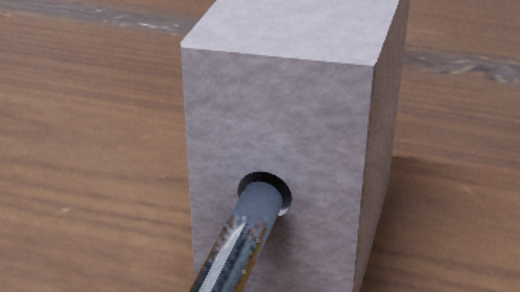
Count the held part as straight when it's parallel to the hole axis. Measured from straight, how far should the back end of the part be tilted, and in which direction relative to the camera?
3°, toward the camera
